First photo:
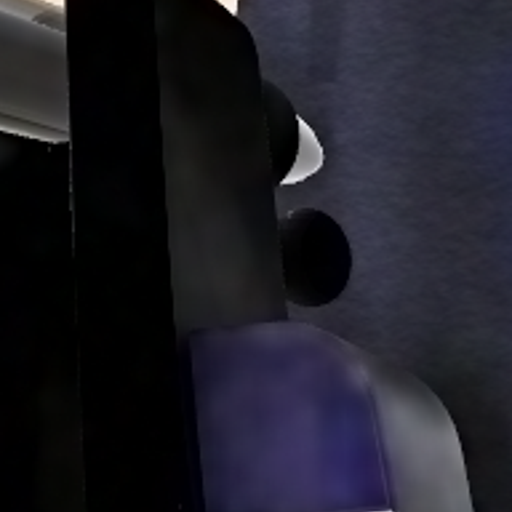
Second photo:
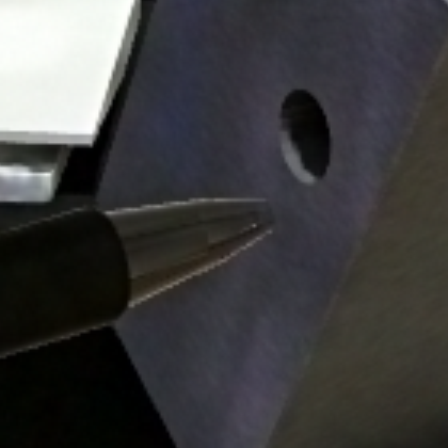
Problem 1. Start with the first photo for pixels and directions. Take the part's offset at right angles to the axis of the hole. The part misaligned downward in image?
No
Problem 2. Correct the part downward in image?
Yes
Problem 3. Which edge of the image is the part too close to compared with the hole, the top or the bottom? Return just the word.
top
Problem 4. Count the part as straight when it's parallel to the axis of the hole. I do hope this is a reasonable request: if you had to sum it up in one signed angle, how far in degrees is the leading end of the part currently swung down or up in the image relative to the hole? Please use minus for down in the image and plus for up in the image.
-4°
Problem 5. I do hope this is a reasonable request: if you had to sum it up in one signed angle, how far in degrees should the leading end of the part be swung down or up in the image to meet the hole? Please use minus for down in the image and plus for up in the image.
+4°
